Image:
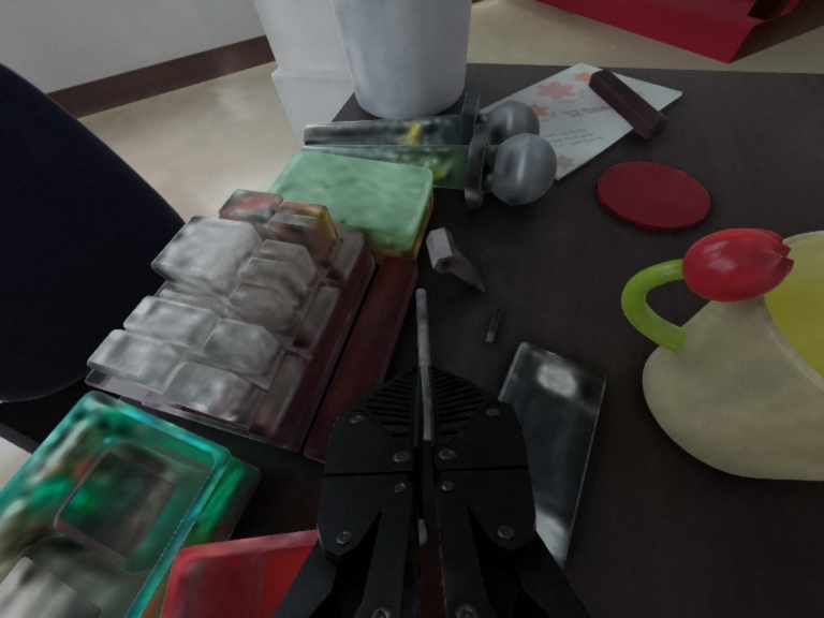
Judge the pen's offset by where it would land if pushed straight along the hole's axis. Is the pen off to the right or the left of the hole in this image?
The left
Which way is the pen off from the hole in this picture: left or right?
left
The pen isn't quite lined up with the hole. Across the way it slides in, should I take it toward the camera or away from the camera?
toward
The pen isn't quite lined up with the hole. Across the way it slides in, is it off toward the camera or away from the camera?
away
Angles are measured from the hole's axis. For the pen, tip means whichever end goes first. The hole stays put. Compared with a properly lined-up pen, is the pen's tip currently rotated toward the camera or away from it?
The tip is rotated 3° away from the camera.
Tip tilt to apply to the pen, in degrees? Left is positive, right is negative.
+7°
